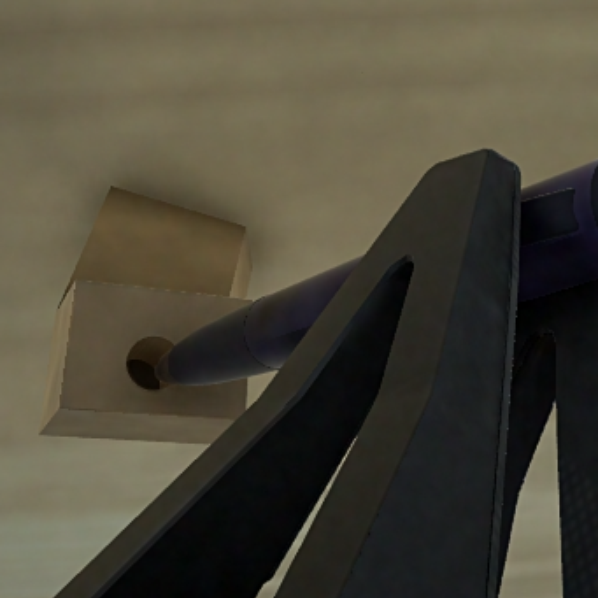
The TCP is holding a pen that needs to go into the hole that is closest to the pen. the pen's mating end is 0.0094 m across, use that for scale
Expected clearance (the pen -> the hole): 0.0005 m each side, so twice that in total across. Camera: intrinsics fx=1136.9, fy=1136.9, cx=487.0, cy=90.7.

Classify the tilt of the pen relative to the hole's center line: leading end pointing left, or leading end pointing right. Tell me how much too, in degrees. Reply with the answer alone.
9° left

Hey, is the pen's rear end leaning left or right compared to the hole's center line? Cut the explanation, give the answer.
right

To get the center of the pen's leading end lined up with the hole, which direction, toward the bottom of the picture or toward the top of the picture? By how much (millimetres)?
1 mm up

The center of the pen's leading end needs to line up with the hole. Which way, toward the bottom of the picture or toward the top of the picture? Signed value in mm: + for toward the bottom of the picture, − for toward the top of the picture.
-1

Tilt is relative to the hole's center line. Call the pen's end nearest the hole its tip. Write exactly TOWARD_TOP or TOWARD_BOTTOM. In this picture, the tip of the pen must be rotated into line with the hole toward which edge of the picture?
TOWARD_BOTTOM

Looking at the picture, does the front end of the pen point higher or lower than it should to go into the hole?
higher

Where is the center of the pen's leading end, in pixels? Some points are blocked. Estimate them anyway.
[163, 371]

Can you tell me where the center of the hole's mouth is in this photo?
[154, 363]

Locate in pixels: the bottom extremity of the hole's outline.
[150, 390]

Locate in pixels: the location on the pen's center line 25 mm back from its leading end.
[219, 351]

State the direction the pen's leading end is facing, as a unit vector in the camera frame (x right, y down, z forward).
[-0.60, 0.32, 0.73]

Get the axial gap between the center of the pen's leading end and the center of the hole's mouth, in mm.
0

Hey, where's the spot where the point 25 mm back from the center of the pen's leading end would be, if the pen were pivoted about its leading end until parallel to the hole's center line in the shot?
[199, 334]

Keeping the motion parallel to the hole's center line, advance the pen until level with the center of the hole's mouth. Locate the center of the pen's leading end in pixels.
[163, 371]
